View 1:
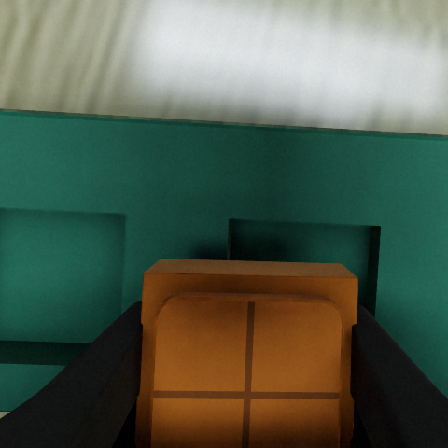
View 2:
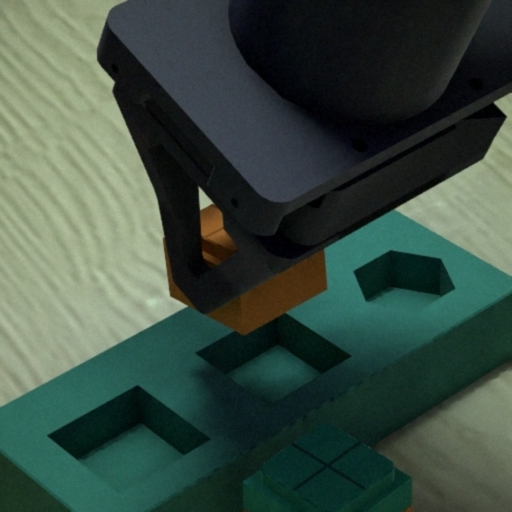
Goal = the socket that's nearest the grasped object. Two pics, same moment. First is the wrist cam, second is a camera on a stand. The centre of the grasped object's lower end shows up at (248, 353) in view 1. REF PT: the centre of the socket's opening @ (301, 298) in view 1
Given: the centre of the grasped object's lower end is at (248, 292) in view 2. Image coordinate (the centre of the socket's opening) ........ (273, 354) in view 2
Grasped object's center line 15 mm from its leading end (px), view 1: (247, 377)
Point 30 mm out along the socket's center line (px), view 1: (309, 344)
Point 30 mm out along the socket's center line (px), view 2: (270, 271)
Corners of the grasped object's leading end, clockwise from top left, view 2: (169, 296), (252, 252), (328, 289), (244, 335)
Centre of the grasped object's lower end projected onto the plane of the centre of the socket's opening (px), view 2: (251, 373)
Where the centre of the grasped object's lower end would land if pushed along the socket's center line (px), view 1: (251, 306)

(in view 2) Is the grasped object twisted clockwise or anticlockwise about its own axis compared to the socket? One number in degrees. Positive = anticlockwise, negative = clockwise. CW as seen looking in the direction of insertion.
1

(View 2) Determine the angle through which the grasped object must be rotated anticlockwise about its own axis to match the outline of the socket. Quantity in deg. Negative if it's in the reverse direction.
-1

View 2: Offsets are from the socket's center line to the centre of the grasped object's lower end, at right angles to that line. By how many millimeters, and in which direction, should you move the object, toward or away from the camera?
9 mm away from the camera

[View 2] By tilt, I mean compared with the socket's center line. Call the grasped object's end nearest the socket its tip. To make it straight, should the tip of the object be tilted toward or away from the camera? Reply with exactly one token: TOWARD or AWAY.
AWAY

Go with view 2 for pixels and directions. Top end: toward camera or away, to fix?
toward

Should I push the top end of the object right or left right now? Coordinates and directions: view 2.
Right

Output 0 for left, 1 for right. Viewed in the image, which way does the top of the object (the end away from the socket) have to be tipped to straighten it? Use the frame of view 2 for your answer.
1

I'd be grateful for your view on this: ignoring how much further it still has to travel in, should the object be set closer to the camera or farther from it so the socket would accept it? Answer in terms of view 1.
closer

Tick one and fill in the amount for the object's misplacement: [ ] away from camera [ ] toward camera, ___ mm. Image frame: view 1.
Away from camera, 1 mm

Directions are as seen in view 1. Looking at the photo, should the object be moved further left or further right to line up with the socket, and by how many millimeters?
Further right, 11 mm
